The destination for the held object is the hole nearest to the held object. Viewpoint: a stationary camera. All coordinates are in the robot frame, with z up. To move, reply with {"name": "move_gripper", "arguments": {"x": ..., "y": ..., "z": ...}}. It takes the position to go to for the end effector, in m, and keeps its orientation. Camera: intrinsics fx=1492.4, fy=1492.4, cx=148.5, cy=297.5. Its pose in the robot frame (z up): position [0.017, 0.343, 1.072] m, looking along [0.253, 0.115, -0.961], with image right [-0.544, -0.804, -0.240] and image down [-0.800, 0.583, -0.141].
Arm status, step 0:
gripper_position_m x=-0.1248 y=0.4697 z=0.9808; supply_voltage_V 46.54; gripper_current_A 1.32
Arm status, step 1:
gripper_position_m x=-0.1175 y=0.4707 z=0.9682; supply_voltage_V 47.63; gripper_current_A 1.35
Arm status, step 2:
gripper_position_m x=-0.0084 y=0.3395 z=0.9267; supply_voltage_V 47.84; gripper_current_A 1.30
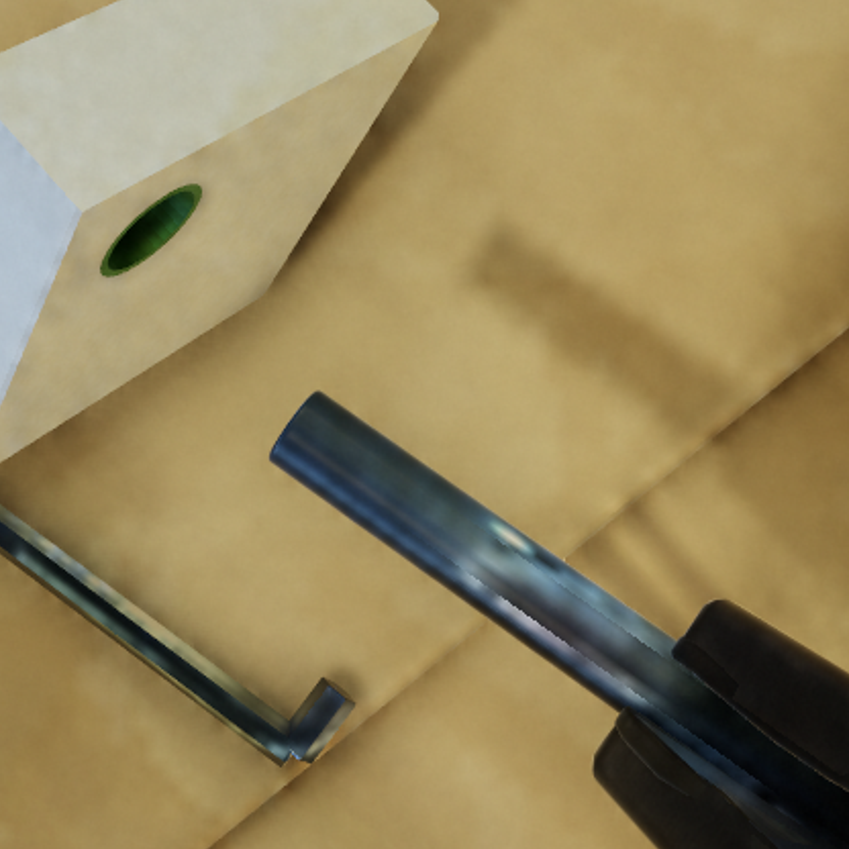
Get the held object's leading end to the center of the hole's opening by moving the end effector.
{"name": "move_gripper", "arguments": {"x": 0.0148, "y": 0.3399, "z": 0.9287}}

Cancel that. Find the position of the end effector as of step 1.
x=-0.1175 y=0.4707 z=0.9682

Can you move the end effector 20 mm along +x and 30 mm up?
{"name": "move_gripper", "arguments": {"x": 0.0116, "y": 0.3395, "z": 0.9567}}
